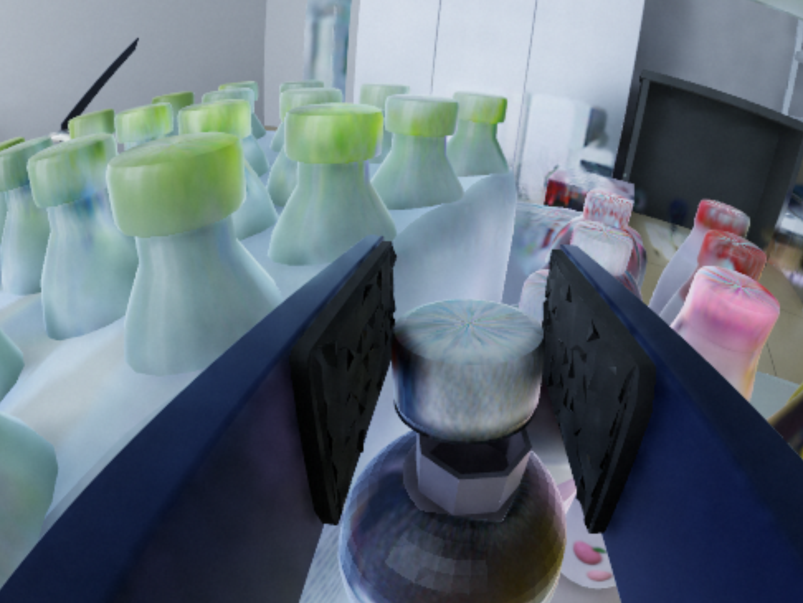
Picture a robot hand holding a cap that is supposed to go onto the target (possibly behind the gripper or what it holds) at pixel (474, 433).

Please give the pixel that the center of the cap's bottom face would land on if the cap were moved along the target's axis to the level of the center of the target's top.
[462, 417]
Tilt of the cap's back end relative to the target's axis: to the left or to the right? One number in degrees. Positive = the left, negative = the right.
5.6
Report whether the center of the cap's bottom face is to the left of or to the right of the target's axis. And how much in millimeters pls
3.2 mm left
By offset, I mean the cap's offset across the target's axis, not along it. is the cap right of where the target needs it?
no
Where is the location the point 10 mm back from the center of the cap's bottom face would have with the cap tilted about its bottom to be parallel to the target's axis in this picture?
[470, 363]
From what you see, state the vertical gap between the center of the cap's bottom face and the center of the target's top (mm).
6.4
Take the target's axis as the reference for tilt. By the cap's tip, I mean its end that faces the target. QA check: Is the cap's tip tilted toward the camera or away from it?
The tip is tilted 8.5° toward the camera.
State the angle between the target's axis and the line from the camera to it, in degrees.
41.8
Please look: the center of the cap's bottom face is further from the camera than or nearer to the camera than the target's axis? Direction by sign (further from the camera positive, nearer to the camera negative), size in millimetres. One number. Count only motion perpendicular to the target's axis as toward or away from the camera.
4.4
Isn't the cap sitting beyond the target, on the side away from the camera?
Yes
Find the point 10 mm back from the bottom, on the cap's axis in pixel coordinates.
[467, 359]
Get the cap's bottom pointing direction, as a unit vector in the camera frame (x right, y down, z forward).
[-0.03, 0.91, 0.40]
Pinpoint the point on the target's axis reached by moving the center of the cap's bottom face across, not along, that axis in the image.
[477, 414]
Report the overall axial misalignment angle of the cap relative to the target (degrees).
10.2
